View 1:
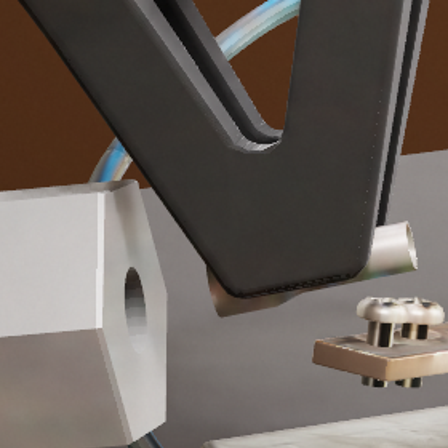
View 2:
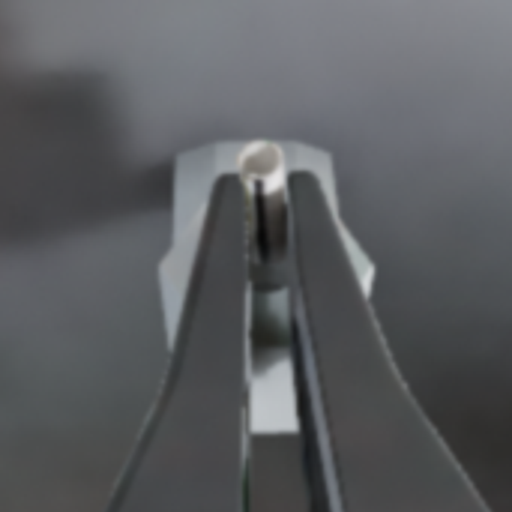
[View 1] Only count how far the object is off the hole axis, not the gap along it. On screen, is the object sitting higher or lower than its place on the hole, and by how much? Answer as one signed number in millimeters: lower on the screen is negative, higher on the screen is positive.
+1.9 mm
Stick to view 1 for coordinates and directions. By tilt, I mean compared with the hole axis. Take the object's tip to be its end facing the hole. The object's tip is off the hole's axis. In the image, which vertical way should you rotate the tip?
Up
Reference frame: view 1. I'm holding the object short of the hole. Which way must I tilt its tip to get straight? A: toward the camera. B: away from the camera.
B
